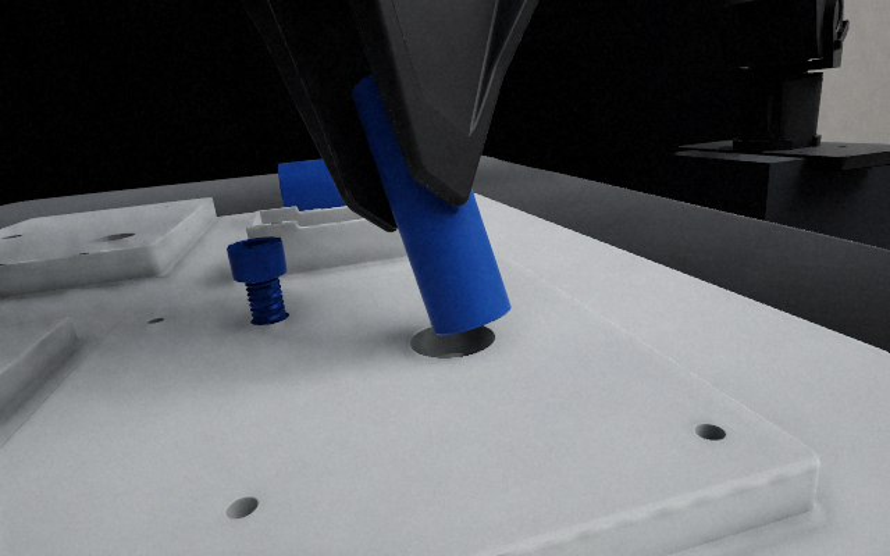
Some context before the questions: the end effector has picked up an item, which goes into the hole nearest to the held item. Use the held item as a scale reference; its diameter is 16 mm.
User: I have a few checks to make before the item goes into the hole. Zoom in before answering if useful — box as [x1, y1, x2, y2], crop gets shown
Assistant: [290, 120, 610, 440]
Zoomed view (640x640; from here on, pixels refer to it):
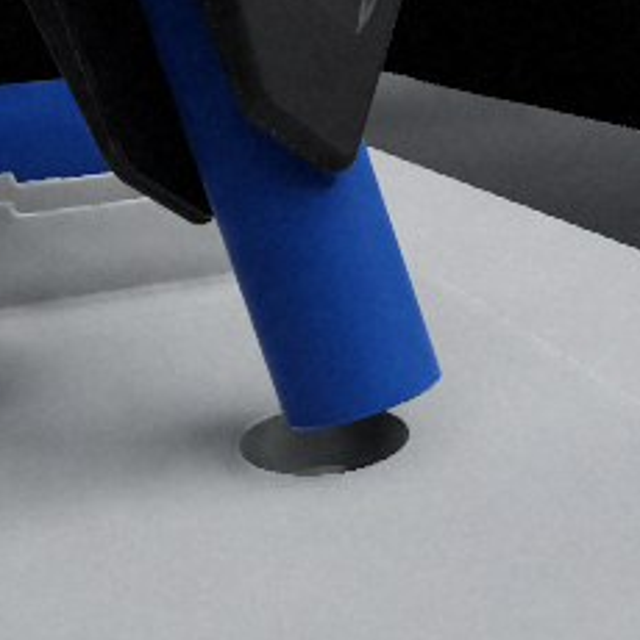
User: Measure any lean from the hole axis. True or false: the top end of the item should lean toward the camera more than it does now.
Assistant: True
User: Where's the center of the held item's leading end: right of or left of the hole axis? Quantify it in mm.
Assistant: 4.5 mm right
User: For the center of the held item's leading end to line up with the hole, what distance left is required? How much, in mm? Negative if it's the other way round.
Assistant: 4.5
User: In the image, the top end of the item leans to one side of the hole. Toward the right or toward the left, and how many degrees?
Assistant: Toward the left, 13.8°
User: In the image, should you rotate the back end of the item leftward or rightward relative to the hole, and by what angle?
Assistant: Rightward, 13.8°
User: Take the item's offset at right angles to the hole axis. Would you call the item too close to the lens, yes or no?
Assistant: Yes
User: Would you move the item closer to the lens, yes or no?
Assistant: No
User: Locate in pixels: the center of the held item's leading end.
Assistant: x=365, y=402
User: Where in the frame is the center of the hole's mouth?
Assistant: x=323, y=436
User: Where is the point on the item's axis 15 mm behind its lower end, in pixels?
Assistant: x=316, y=258
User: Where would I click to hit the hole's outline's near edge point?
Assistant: x=325, y=473
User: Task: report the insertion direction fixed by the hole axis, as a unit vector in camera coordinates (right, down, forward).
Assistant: [0.09, 0.95, 0.30]
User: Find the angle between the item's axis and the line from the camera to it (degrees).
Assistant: 80.0
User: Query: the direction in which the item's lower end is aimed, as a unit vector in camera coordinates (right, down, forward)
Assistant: [0.32, 0.94, 0.08]
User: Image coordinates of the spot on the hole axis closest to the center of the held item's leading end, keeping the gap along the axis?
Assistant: x=319, y=395
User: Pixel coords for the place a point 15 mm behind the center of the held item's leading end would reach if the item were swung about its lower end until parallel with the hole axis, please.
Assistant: x=353, y=255
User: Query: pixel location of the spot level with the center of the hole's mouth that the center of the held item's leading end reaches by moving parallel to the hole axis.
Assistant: x=368, y=444
